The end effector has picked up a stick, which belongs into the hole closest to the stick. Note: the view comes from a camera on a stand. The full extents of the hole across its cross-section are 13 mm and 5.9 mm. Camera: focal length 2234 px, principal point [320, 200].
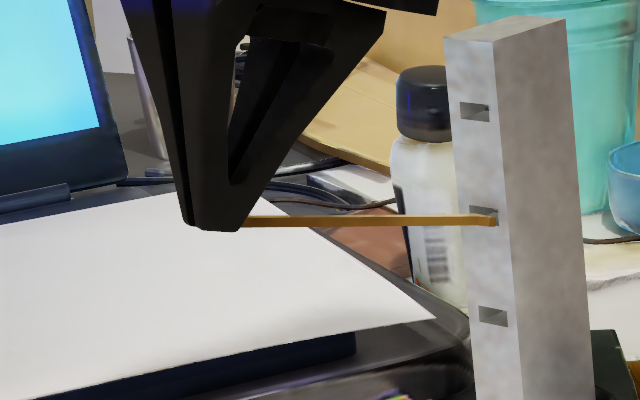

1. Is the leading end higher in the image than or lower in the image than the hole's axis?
Lower

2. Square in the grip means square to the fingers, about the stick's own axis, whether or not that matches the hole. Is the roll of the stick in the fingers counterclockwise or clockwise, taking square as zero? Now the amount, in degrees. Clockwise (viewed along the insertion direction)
Counterclockwise, 4°

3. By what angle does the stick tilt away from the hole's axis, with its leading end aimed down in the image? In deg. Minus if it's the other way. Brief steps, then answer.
Leading end at [485, 219]
50 mm back along its center line: [373, 220]
If it were straight, that would be at [380, 261]
The difference has a component of 40.2 px up in the image
At about 3.17 px/mm, that's 40.2 / 3.17 = 12.7 mm
Its rear end leans asin(12.7 / 50) = 15° that way, so its leading end points down in the image
Answer: +15

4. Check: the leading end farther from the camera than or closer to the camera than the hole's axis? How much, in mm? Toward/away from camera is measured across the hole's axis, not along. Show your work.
Leading end at [485, 219], hole at [483, 215]
Gap along the axis ≈ 3.1 mm
Pushed straight in, it lands at [491, 217]
Its miss has a component of 6.7 px closer to the camera
Scale that way ≈ 2.13 px/mm
Offset = 6.7 / 2.13 = 3.1 mm
Answer: Closer, 3.1 mm

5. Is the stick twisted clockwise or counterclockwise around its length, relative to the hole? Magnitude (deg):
Clockwise, 1°

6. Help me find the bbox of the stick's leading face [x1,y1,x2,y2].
[474, 213, 496, 226]

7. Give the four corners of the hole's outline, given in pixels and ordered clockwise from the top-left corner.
[468, 204], [497, 209], [499, 226], [470, 221]

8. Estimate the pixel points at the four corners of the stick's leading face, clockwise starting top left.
[475, 213], [496, 217], [495, 226], [474, 222]

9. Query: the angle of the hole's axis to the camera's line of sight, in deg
45°

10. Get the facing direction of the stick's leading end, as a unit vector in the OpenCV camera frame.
[0.76, 0.00, 0.65]

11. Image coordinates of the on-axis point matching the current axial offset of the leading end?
[477, 217]

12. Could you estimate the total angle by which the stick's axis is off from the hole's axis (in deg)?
15°

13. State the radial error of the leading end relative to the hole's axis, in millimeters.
3.5 mm
